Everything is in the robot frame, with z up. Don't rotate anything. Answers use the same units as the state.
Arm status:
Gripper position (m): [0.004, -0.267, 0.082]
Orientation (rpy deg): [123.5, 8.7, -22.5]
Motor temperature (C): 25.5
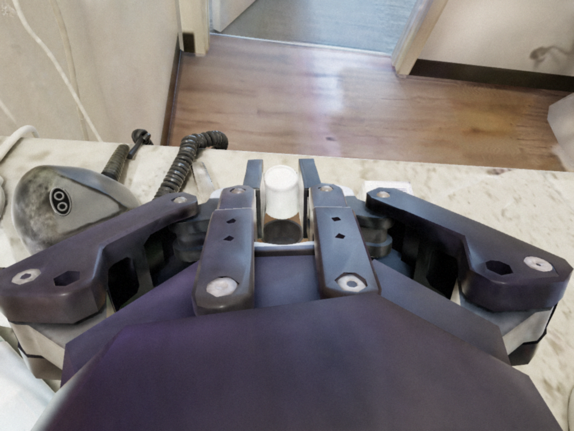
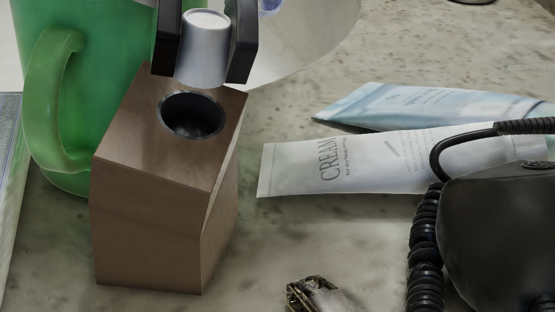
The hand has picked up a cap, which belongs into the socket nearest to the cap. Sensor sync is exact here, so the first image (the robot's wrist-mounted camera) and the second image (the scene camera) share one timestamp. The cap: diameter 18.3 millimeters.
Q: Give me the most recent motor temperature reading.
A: 25.5 C
